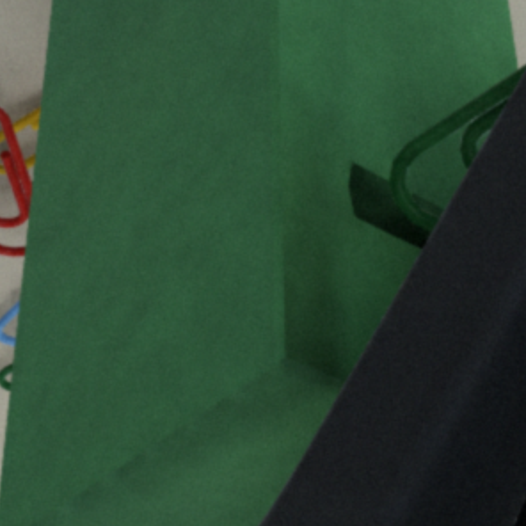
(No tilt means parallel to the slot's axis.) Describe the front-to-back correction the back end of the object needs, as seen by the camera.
Leaning toward the camera
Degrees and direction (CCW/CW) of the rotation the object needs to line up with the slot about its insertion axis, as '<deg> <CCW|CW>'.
27 CCW
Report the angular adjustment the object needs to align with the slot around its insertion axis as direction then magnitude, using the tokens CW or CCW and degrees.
CCW 27
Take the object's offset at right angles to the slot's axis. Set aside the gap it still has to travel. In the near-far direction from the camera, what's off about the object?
It's too near the camera.
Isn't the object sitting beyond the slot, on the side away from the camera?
No
